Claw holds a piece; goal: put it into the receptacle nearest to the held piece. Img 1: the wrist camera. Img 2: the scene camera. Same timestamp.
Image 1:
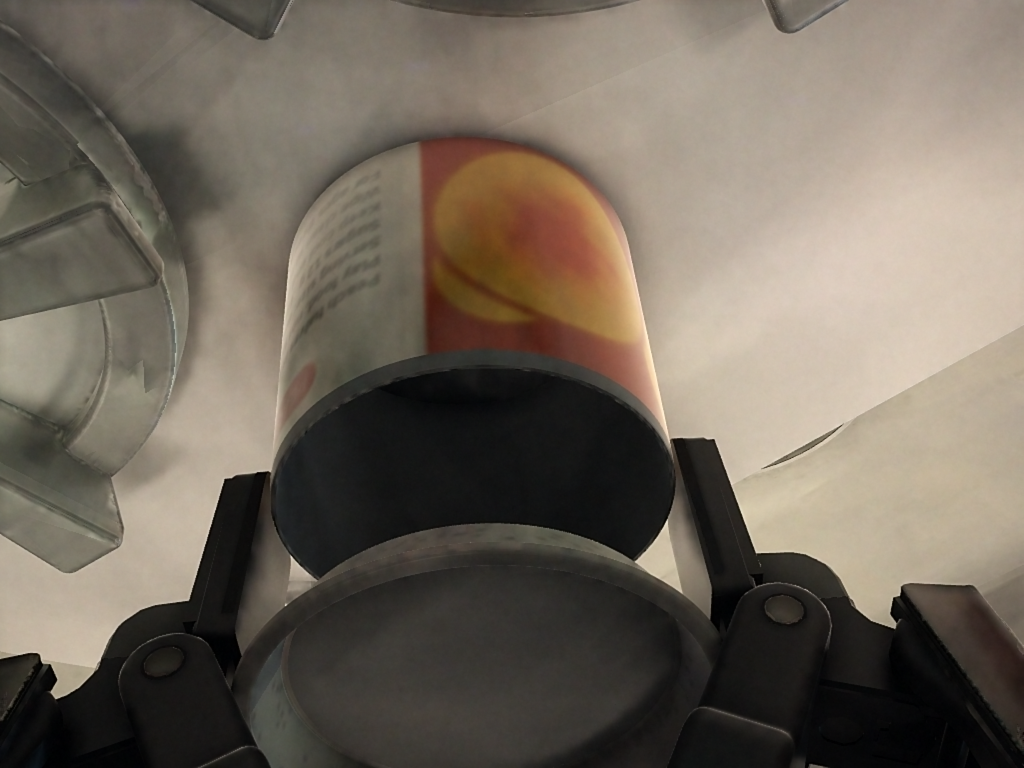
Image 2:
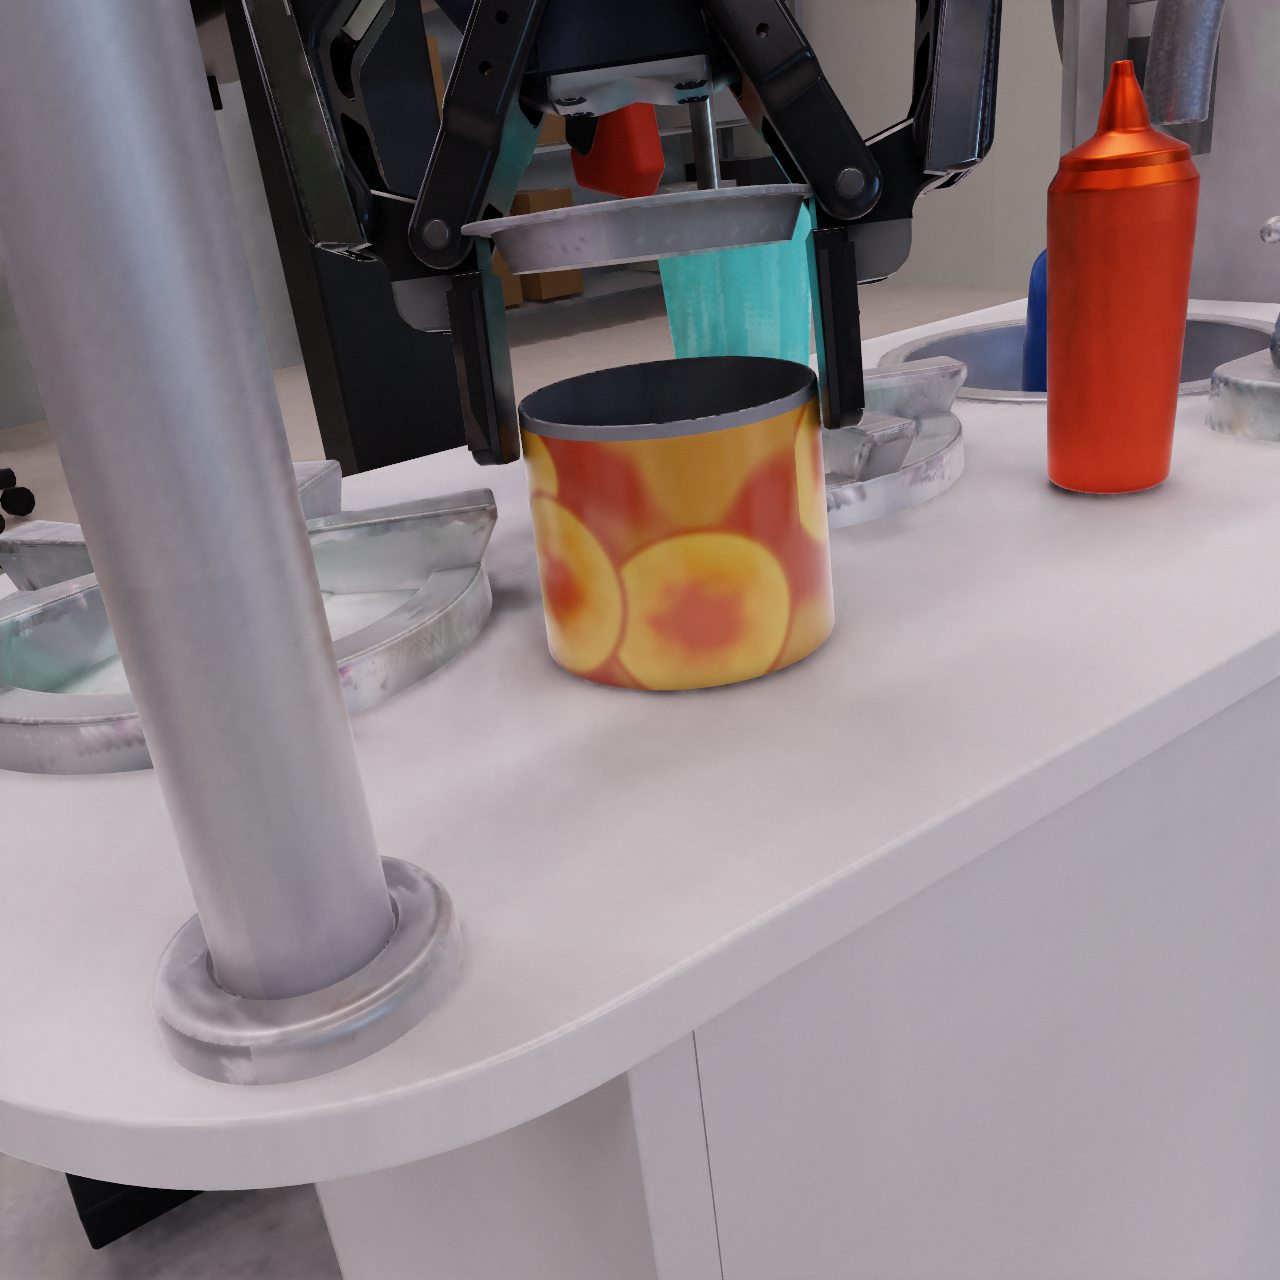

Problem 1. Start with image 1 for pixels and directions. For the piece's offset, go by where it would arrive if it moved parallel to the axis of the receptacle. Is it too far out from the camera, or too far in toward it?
Too far out from the camera, 1.2 mm.
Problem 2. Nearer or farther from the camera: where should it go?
nearer
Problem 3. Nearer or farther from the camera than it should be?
farther
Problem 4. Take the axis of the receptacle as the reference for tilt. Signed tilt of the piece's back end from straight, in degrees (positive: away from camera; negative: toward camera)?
-7°
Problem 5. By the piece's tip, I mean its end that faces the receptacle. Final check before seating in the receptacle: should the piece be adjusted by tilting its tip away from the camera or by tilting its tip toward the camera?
It should be adjusted by tilting its tip 7° toward the camera.
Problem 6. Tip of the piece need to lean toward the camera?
Yes
